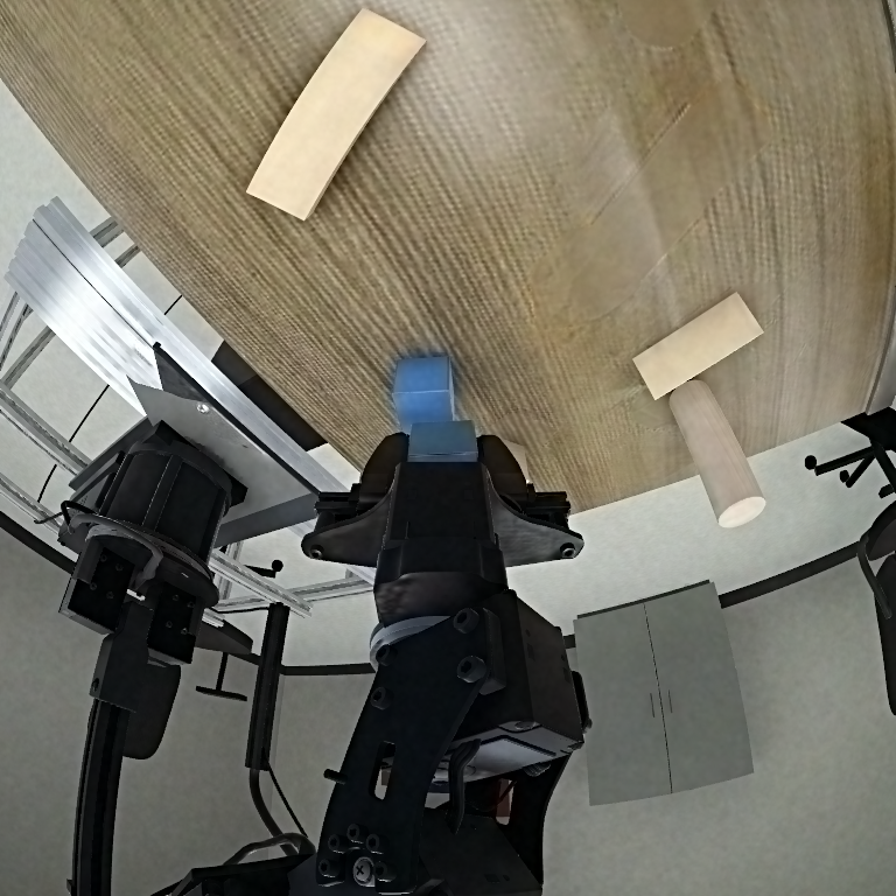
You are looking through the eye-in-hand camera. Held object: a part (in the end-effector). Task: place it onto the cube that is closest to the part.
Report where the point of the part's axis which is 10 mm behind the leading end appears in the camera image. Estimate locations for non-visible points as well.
(443, 458)

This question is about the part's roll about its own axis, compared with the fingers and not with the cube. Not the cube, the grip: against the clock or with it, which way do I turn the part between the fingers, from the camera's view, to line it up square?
with

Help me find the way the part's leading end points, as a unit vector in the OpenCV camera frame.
[-0.01, -0.51, 0.86]

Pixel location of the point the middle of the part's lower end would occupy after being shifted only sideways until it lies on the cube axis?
(422, 446)

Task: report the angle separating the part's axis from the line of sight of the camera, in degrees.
31°

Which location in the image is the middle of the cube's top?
(424, 413)

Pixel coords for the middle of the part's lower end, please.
(443, 447)

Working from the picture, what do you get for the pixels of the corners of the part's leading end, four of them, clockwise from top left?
(410, 421), (473, 419), (474, 470), (415, 473)

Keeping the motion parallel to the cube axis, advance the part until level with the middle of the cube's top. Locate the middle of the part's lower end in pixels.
(444, 414)

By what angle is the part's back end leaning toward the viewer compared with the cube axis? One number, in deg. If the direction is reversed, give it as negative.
18

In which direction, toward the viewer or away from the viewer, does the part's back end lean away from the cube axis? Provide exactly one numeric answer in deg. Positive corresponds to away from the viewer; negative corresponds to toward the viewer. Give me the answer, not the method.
-18
